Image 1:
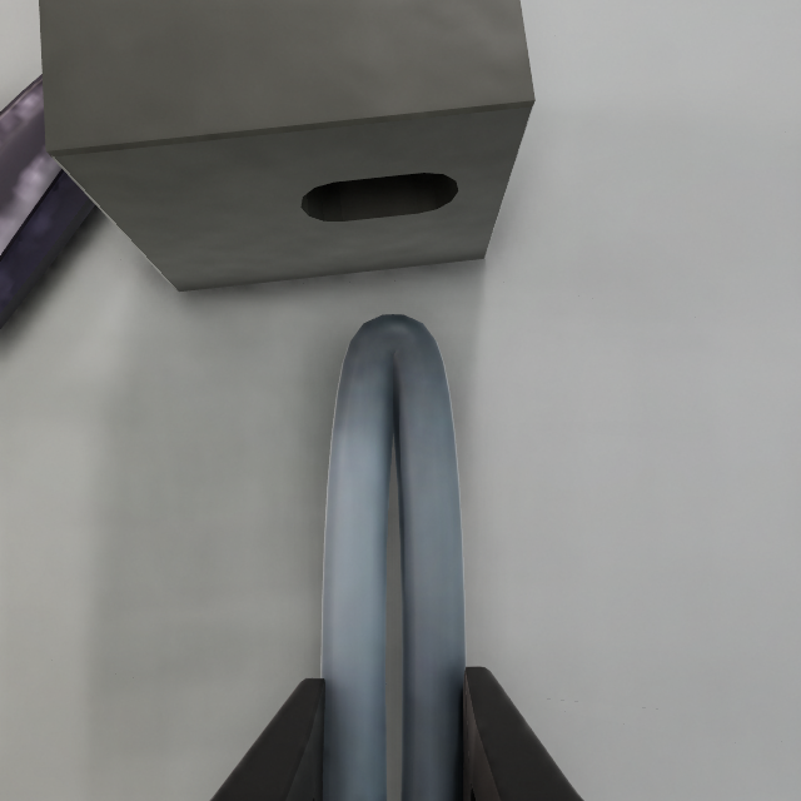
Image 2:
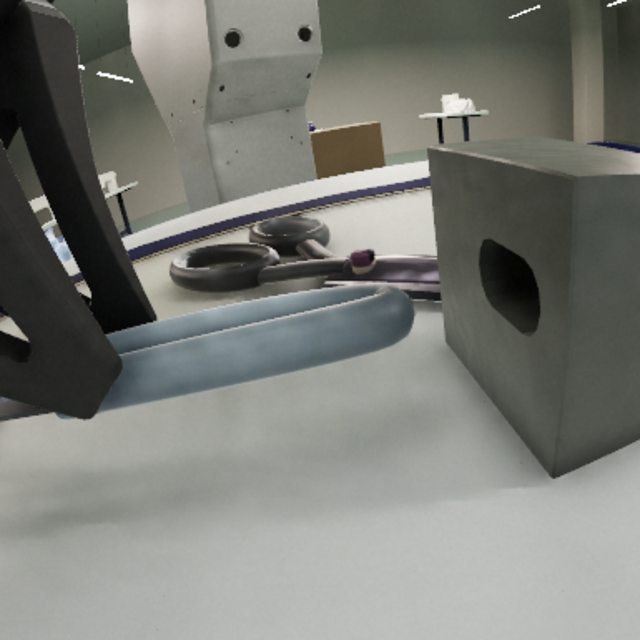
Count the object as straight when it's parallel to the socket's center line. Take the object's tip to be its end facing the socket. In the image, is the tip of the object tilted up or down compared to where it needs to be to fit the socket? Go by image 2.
down
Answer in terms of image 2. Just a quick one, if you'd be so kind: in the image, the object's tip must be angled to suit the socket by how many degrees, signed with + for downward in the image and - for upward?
-5.0°
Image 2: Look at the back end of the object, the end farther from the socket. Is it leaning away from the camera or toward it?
Away
